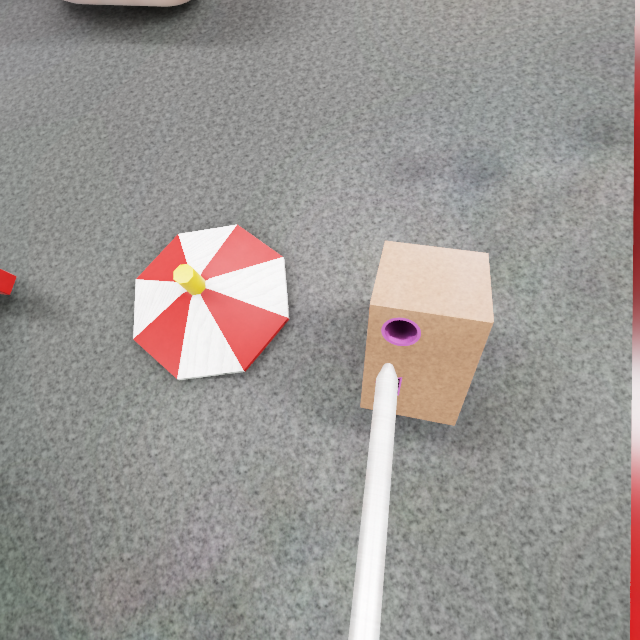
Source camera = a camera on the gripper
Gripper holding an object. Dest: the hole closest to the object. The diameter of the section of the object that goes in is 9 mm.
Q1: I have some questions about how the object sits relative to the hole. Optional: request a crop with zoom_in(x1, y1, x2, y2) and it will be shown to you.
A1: zoom_in(320, 280, 500, 460)
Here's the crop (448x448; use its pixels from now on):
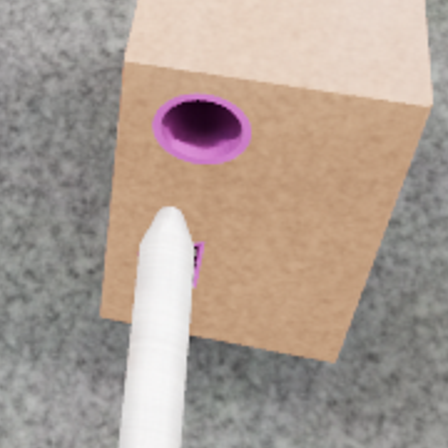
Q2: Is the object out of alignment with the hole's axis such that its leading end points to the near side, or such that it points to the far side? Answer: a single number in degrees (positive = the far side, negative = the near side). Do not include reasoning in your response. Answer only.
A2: -11.2
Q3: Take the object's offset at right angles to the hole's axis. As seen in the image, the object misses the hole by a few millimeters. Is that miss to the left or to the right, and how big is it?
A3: To the left, 3 mm
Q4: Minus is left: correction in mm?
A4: 3 mm
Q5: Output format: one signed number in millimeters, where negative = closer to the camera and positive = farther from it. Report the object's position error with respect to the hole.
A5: 8
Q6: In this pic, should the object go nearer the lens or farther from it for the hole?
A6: Nearer
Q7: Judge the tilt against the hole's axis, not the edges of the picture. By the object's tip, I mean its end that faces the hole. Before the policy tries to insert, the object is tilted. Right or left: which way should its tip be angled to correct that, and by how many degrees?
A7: Right, 3.4 degrees
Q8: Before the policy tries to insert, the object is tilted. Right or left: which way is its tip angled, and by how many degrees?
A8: Left, 3.4 degrees
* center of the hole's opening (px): (201, 130)
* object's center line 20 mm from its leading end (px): (160, 320)
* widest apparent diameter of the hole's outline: 83 px
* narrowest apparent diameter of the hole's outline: 58 px
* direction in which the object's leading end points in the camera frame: [0.17, -0.80, 0.57]
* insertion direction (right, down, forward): [0.24, -0.67, 0.71]
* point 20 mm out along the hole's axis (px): (188, 215)
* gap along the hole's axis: 13 mm
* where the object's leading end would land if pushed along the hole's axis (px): (179, 158)
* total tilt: 11.7°
